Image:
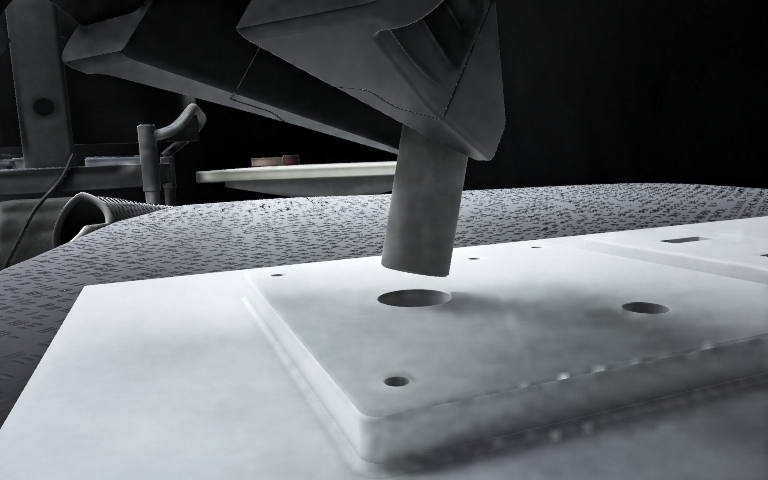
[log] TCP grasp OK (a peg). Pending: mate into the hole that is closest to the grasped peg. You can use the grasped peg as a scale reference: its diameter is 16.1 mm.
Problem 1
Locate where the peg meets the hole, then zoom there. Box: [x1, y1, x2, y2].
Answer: [330, 80, 610, 360]
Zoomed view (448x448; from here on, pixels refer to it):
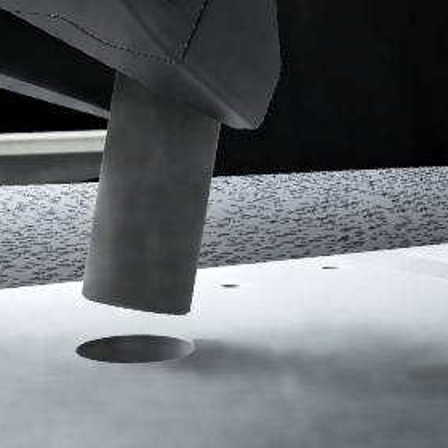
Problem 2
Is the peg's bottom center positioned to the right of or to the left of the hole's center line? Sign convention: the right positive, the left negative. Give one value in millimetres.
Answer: 0.2
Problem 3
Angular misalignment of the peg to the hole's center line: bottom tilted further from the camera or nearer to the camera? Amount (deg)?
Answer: nearer, 6°
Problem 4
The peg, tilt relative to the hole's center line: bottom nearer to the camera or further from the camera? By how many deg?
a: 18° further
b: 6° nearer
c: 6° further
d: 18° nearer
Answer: b
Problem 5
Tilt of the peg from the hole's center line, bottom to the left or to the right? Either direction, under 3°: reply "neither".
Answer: left
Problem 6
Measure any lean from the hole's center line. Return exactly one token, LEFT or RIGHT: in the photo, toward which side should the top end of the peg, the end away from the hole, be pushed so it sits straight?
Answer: LEFT
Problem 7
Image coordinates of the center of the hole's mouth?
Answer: (135, 347)
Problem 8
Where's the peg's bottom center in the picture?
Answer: (135, 305)
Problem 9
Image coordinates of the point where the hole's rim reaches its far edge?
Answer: (134, 334)
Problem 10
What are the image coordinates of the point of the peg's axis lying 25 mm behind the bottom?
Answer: (162, 136)
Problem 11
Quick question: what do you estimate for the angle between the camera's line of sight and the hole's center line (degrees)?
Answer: 76°
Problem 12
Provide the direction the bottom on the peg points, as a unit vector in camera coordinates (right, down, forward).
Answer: [-0.15, 0.99, 0.04]
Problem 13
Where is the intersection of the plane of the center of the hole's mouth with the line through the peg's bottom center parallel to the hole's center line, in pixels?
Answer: (136, 346)
